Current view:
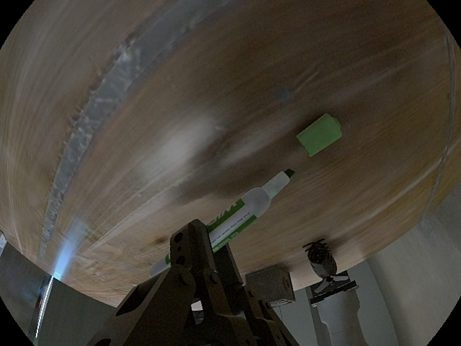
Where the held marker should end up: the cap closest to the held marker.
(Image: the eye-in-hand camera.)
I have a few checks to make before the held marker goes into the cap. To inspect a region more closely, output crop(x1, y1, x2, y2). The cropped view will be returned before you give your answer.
crop(220, 110, 330, 220)
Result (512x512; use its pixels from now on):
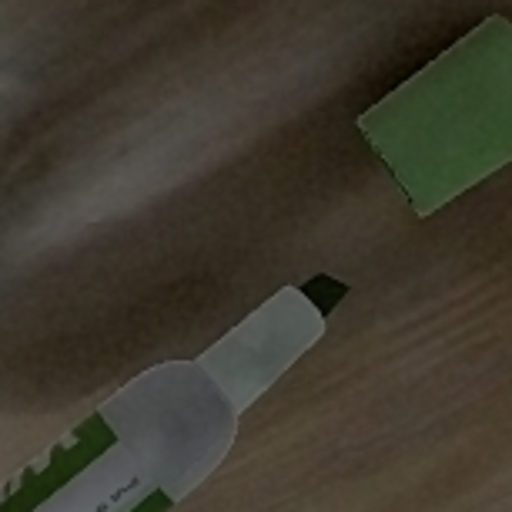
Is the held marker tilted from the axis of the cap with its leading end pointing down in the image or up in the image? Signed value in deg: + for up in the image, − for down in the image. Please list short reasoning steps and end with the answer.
Leading end at (345, 279)
30 mm back along its center line: (177, 428)
If it were straight, that would be at (167, 395)
The difference has a component of 28.5 px down in the image
At about 7.31 px/mm, that's 28.5 / 7.31 = 3.9 mm
Its back end leans asin(3.9 / 30) = 7° that way, so its leading end points up in the image
Final answer: +7
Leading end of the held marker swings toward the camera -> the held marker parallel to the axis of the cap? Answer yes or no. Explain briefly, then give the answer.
If it were straight, the held marker would be seen about 94° from end-on
It's seen about 74° from end-on
Its back end leans 94 - 74 = 20° toward the camera, so its leading end points away from the camera
Final answer: Yes
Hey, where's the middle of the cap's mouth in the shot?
(389, 168)
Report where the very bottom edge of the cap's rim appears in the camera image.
(417, 211)
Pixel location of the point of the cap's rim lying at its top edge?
(360, 126)
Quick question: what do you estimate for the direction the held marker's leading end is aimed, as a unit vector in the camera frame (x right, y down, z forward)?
[0.77, -0.64, 0.00]
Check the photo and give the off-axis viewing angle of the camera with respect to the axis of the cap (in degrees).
87
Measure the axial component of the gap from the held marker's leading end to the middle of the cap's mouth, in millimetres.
13.2
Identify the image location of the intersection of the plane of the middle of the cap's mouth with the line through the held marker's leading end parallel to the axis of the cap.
(426, 224)
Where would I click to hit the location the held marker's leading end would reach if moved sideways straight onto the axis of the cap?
(309, 224)
